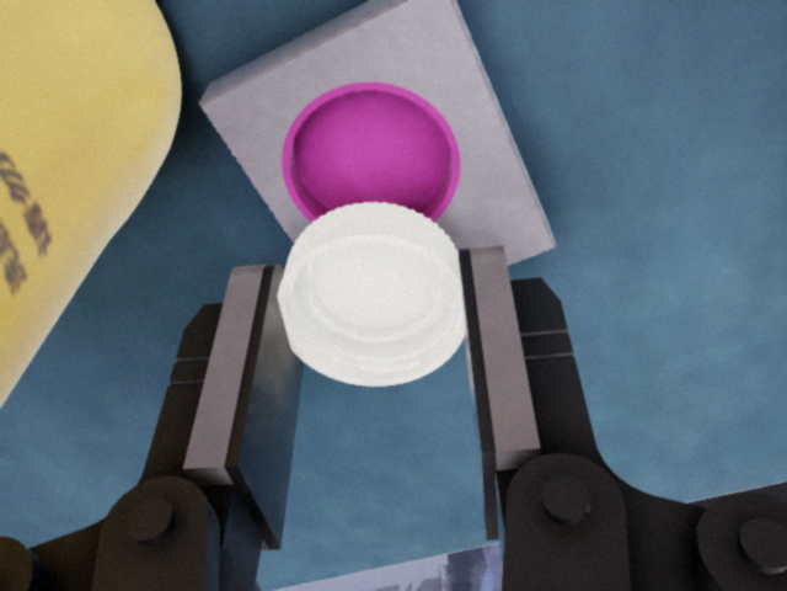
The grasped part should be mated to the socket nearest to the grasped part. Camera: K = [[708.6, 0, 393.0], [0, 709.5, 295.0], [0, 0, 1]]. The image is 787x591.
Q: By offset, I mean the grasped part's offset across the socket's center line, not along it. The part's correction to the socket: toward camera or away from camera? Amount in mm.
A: Toward camera, 6.6 mm.
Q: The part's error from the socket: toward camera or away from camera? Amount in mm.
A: Away from camera, 6.6 mm.
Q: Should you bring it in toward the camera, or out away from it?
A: In toward the camera
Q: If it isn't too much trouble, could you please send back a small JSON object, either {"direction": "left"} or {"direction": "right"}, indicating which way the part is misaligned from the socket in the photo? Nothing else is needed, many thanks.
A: {"direction": "right"}
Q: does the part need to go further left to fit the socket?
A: yes
